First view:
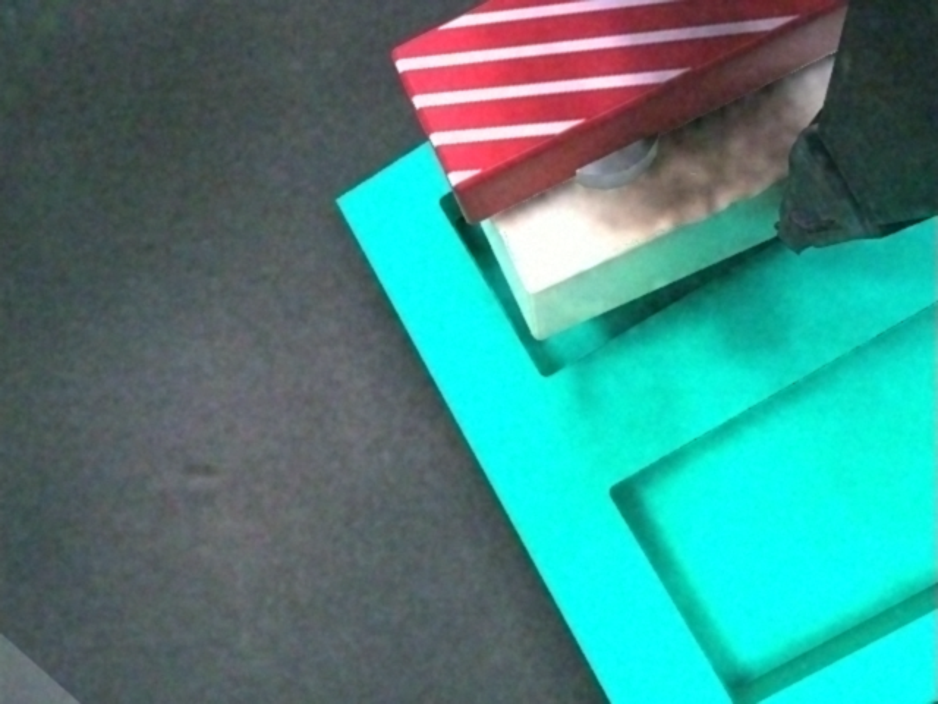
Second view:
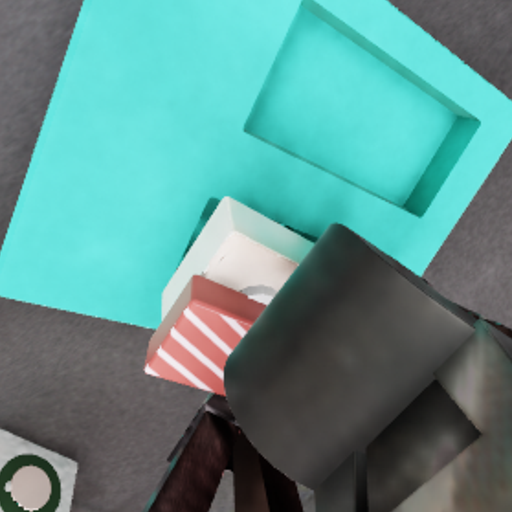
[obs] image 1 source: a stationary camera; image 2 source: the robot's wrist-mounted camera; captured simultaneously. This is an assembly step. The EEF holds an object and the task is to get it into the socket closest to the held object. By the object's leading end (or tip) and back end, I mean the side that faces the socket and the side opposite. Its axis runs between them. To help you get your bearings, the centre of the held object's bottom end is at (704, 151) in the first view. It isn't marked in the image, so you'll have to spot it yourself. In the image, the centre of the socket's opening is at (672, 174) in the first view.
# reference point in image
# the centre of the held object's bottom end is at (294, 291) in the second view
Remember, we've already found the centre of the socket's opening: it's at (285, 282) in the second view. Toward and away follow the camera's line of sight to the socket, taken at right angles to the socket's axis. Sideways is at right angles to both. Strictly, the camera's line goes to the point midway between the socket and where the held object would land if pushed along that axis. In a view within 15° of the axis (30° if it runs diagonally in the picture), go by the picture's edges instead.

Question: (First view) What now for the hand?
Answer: Tilt the object's back end 7 degrees to the near side, pivoting on its leading end. Twist it 6 degrees counterclockwise, as seen from its back end. Shift the object 4.3 mm left. Then guide it straight in.
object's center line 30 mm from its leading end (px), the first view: (724, 19)
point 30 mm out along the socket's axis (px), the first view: (680, 90)
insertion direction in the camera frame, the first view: [0.21, 0.16, 0.96]
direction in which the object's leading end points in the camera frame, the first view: [0.20, 0.28, 0.94]
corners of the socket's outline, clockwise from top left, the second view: (210, 195), (391, 266), (341, 345), (160, 301)
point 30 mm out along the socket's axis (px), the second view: (317, 338)
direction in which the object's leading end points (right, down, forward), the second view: [-0.19, -0.48, 0.86]
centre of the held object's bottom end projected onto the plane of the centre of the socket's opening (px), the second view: (283, 272)
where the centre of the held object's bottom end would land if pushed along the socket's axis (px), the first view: (698, 180)
